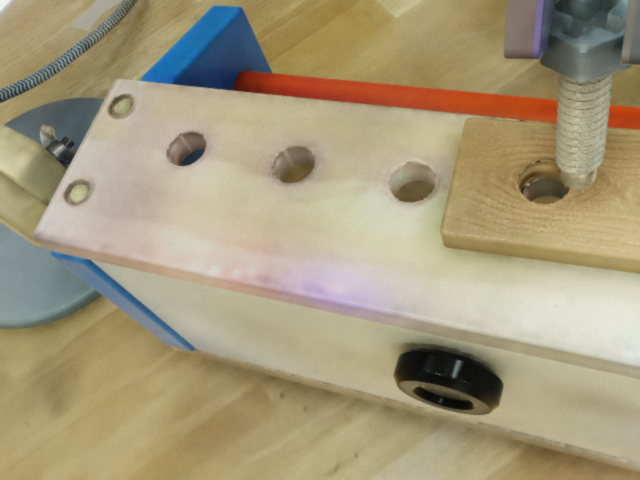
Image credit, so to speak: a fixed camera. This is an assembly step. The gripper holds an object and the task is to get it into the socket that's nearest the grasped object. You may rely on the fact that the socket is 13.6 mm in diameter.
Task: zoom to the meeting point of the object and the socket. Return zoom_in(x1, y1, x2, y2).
zoom_in(400, 60, 640, 300)
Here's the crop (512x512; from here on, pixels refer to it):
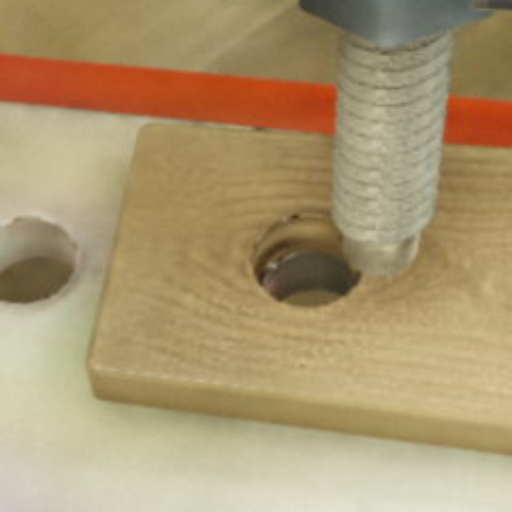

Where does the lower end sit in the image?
[379, 252]

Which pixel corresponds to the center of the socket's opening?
[307, 259]

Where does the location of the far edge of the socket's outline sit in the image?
[311, 215]

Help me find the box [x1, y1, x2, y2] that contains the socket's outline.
[253, 215, 363, 305]

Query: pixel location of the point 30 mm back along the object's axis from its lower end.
[392, 67]

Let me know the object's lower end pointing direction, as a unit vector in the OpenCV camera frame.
[0.24, 0.58, 0.78]

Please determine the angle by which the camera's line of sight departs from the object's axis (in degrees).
40 degrees

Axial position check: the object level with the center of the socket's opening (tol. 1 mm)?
No

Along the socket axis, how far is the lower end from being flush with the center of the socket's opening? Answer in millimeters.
8.3 mm

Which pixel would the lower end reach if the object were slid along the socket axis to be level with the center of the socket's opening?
[375, 287]

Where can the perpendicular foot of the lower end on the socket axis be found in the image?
[309, 224]

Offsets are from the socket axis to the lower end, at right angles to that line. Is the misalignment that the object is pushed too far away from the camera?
No

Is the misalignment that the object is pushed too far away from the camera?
No

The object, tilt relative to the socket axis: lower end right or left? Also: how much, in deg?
Right, 1 degree

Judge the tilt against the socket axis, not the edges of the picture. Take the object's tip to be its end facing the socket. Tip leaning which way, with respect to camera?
Toward the camera.

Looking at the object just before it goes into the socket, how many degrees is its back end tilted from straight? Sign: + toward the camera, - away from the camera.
-8°

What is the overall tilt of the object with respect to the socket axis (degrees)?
8 degrees
